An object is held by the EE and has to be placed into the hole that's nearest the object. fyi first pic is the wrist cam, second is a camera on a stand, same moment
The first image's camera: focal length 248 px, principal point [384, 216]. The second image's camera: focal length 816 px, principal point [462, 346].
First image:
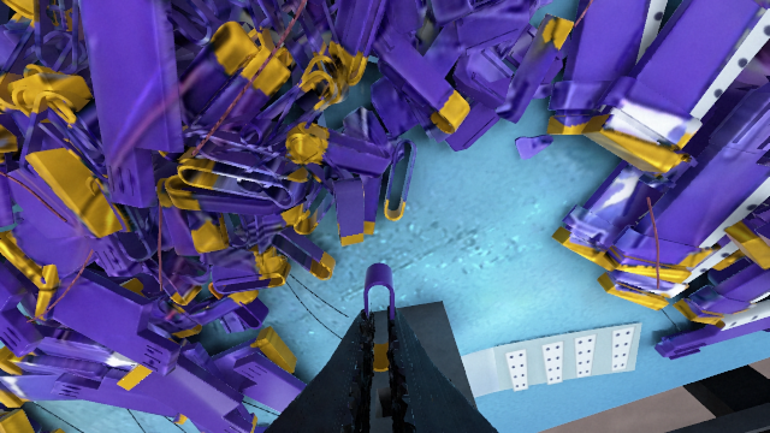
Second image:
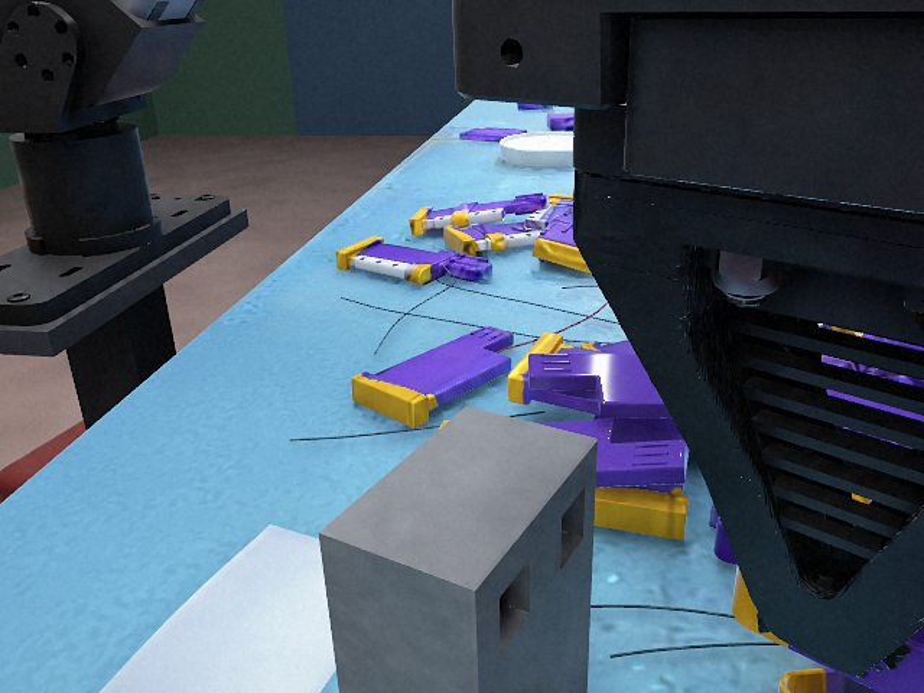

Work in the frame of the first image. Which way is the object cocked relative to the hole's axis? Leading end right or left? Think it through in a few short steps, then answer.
Leading end at [380, 358]
30 mm back along its center line: [379, 296]
If it were straight, that would be at [363, 298]
The difference has a component of 15.9 px right
At about 2.95 px/mm, that's 15.9 / 2.95 = 5.4 mm
Its back end leans asin(5.4 / 30) = 10° that way, so its leading end points left
Answer: left

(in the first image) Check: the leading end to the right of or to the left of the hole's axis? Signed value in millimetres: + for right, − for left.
+2.1

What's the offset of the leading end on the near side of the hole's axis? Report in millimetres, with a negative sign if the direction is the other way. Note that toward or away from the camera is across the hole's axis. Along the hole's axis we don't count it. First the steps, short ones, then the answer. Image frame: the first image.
The first image: leading end at [380, 358], hole at [387, 401]
The second image: leading end at [737, 575], hole at [573, 527]
Let g be the gap along the axis, d the offset away from the first image's camera, and s the offset to the right in the first image
s ≈ 2.1 mm
In the first image it looks 13.4 mm out along the axis: 0.53 g + 0.85 d - 0.01 s = 13.4
In the second image it looks 28.3 mm out along the axis: 0.95 g + 0.25 d - 0.18 s = 28.3
Solving: g = 31.1 mm, d = -3.6 mm
Answer: +3.6

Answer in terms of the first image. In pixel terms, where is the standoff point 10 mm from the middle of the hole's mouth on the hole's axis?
[383, 386]

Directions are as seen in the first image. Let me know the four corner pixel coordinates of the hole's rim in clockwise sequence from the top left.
[376, 388], [399, 385], [401, 414], [375, 418]

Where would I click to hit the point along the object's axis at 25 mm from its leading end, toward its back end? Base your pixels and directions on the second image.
[897, 647]

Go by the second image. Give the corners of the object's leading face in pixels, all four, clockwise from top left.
[750, 539], [742, 590], [725, 612], [732, 560]

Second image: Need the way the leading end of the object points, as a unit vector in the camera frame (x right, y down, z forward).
[-0.76, -0.26, 0.60]

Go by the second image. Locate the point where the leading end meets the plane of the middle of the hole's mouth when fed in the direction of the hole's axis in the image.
[567, 523]

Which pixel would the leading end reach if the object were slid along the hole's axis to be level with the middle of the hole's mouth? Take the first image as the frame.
[394, 407]
